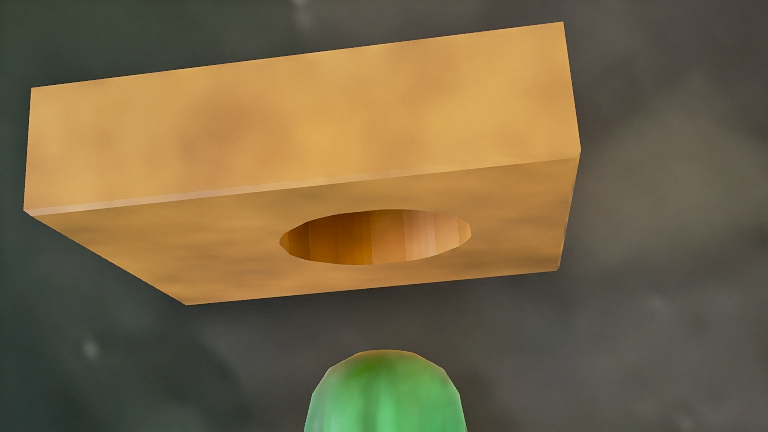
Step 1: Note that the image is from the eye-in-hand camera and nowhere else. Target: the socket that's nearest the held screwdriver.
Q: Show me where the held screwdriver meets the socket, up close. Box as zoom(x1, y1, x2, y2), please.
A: zoom(210, 102, 540, 432)
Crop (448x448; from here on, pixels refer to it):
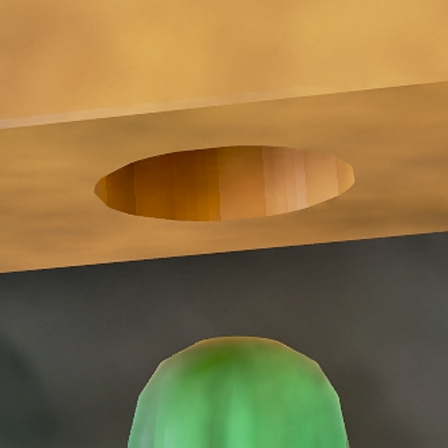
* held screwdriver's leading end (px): (239, 342)
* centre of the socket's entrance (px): (225, 187)
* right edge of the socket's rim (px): (355, 179)
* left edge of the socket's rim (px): (94, 195)
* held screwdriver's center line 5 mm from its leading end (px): (238, 397)
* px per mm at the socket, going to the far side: 3.1
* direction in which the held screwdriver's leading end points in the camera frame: [0.00, -0.93, 0.37]

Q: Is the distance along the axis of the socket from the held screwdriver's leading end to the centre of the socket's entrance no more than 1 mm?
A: no
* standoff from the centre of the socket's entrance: 13.7 mm
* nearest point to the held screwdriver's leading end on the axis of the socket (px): (234, 336)
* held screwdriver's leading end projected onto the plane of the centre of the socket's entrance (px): (229, 197)

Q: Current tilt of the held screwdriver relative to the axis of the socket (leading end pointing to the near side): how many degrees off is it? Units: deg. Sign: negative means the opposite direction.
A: -4

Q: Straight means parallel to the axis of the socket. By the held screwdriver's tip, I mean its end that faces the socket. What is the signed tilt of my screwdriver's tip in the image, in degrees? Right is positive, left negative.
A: 4°

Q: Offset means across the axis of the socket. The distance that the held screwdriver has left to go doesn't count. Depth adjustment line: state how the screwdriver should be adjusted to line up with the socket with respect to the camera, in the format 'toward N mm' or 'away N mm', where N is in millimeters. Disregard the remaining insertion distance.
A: toward 3.7 mm

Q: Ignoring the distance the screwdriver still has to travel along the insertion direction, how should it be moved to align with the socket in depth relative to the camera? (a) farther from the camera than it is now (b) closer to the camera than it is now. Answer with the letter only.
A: b
